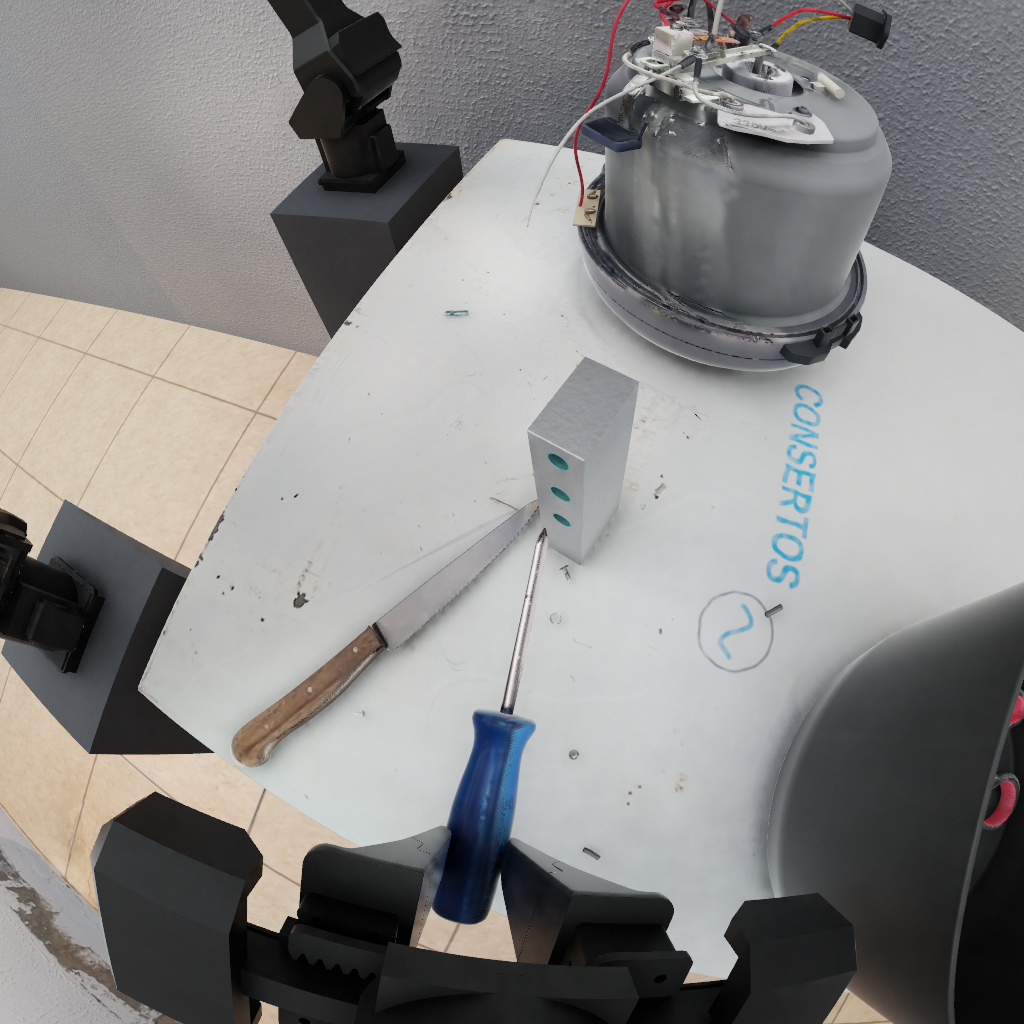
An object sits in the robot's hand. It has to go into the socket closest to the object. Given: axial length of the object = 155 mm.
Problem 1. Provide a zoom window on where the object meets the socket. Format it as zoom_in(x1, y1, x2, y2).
zoom_in(450, 470, 600, 620)
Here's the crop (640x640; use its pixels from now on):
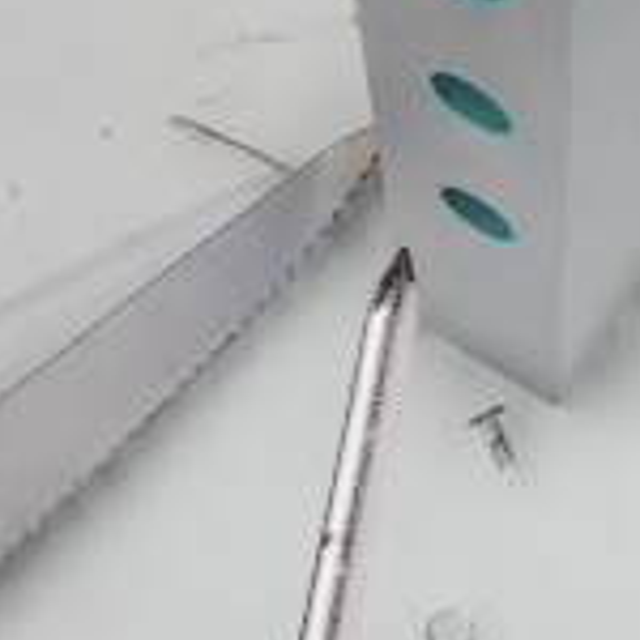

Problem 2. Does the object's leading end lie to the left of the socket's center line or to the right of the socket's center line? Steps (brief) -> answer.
Leading end at (405, 249), socket at (470, 103)
Gap along the axis ≈ 14.8 mm
Pushed straight in, it lands at (496, 120)
Its miss has a component of 31.0 px to the right
Scale that way ≈ 11.05 px/mm
Offset = 31.0 / 11.05 = 2.8 mm
Final answer: Right

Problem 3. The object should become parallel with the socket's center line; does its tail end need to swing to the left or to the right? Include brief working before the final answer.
Leading end at (405, 249)
30 mm back along its center line: (336, 581)
If it were straight, that would be at (209, 523)
The difference has a component of 136.7 px to the right
At about 11.69 px/mm, that's 136.7 / 11.69 = 11.7 mm
Its tail end leans asin(11.7 / 30) = 23° that way, so its leading end points to the left
Final answer: Left

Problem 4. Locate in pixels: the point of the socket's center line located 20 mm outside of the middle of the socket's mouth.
(346, 277)

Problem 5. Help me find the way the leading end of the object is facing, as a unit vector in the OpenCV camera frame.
[0.21, -0.94, 0.27]

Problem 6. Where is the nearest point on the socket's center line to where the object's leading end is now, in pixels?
(379, 231)
